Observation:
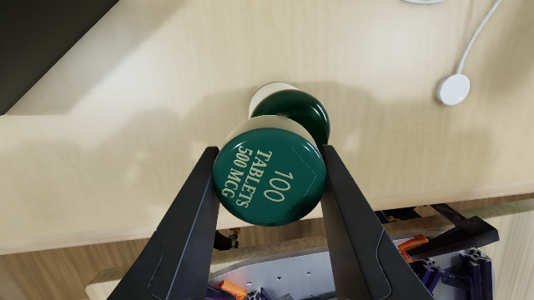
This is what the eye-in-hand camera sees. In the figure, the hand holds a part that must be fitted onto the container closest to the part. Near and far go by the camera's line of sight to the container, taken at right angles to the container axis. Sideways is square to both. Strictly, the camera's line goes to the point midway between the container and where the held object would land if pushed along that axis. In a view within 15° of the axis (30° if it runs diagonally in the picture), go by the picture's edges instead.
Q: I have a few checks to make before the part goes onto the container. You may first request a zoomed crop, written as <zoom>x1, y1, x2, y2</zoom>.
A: <zoom>170, 90, 360, 280</zoom>
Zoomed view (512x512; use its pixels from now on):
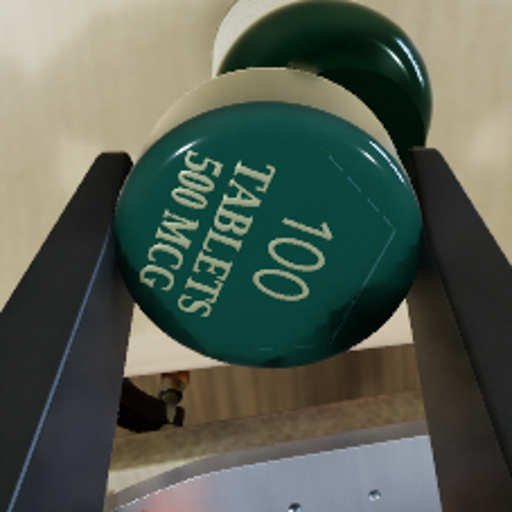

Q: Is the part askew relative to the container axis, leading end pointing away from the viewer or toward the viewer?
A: Toward

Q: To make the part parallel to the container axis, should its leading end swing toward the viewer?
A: No

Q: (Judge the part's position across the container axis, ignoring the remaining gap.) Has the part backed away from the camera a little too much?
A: No

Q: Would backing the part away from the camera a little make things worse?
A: No

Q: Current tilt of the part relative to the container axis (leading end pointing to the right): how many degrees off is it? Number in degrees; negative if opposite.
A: 7

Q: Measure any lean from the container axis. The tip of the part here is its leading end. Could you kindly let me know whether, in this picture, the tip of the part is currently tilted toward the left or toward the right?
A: The tip is tilted toward the right.

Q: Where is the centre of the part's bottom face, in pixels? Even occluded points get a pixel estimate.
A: x=269, y=191

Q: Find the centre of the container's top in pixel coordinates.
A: x=344, y=149

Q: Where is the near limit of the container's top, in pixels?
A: x=315, y=72

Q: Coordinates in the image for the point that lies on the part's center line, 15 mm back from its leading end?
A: x=267, y=243

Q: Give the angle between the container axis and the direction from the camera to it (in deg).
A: 21°

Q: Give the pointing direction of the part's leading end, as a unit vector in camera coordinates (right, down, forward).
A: [0.03, -0.41, 0.91]

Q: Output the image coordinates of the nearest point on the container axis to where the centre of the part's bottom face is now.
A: x=370, y=193

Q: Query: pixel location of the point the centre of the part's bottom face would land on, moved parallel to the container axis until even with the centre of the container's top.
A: x=260, y=146

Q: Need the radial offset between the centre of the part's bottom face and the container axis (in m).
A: 0.0157 m
